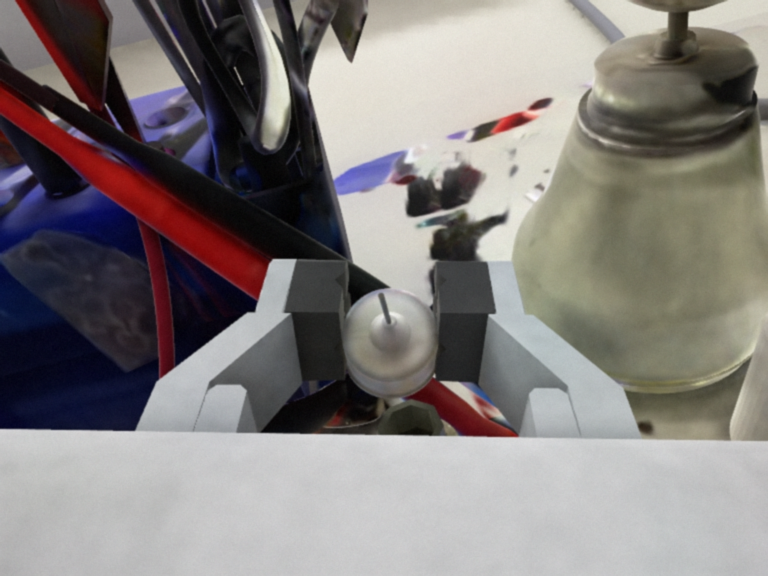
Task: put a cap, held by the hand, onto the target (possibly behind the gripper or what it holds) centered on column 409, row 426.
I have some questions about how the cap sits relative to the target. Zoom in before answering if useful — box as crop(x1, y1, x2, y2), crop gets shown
crop(180, 140, 610, 570)
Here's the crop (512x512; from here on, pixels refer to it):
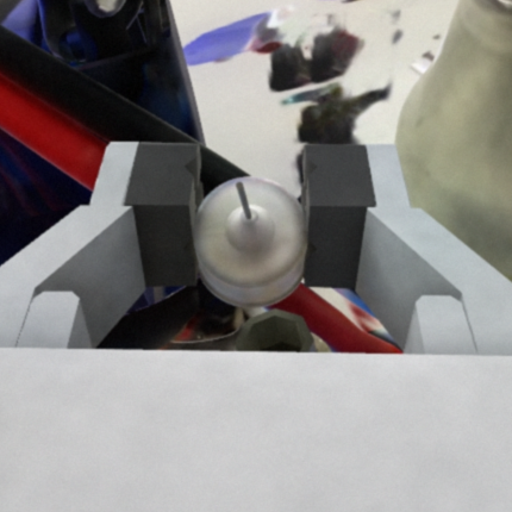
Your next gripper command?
Tilt the cap's top 2° left and 29° to the far side, pivoting on its lower end. Move the cap 9 mm to the near side. Then guide it straight on.
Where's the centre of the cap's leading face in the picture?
(251, 249)
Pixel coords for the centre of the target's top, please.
(273, 341)
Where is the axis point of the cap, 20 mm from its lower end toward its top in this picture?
(249, 215)
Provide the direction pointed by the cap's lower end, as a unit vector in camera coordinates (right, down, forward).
[0.03, 0.35, 0.94]
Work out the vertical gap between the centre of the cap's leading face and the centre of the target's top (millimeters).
14
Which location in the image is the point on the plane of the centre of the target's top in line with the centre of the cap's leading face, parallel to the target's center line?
(265, 300)
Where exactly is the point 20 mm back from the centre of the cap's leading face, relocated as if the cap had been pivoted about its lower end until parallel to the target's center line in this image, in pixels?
(228, 161)
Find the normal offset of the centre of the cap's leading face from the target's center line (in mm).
9
